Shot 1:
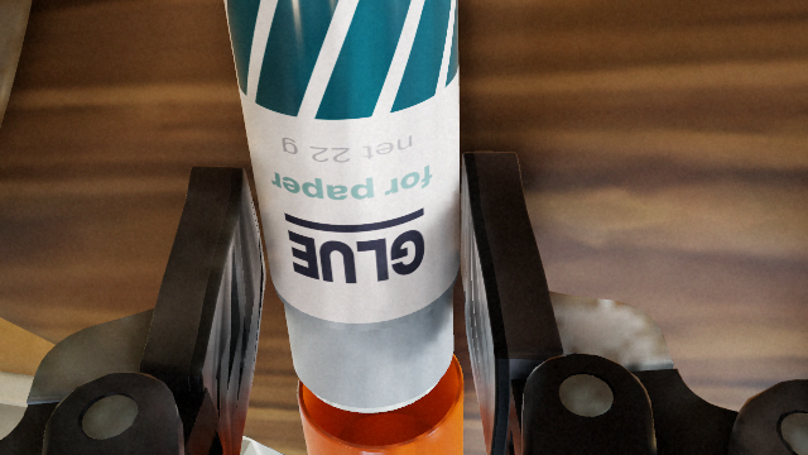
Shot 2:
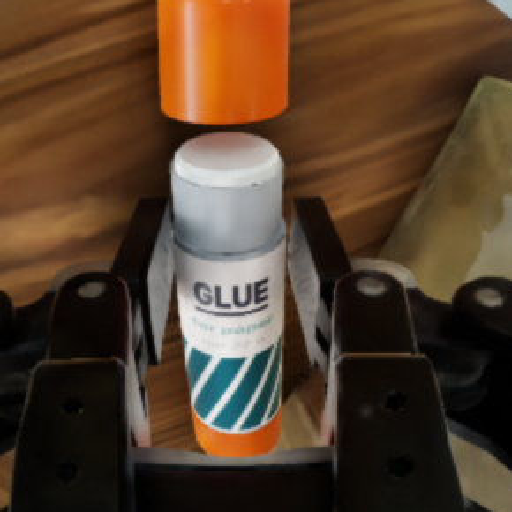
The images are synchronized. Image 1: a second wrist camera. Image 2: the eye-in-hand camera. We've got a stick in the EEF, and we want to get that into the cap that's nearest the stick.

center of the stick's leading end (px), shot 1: (374, 362)
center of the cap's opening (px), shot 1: (379, 381)
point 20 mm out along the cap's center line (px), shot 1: (371, 291)
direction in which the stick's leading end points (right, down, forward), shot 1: [0.05, 0.82, 0.58]
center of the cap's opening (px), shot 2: (224, 105)
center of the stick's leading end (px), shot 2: (226, 149)
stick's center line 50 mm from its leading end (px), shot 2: (232, 324)
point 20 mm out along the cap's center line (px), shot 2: (226, 190)
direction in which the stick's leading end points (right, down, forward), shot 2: [0.02, -0.94, -0.35]
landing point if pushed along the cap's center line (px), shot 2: (225, 110)
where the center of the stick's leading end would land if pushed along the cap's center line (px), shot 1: (378, 399)
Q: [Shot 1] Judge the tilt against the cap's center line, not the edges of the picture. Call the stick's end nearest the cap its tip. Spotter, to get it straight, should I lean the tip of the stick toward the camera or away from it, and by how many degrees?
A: Away from the camera, 3°
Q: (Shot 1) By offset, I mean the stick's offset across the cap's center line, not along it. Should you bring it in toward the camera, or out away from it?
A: Out away from it
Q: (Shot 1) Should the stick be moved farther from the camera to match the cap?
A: Yes
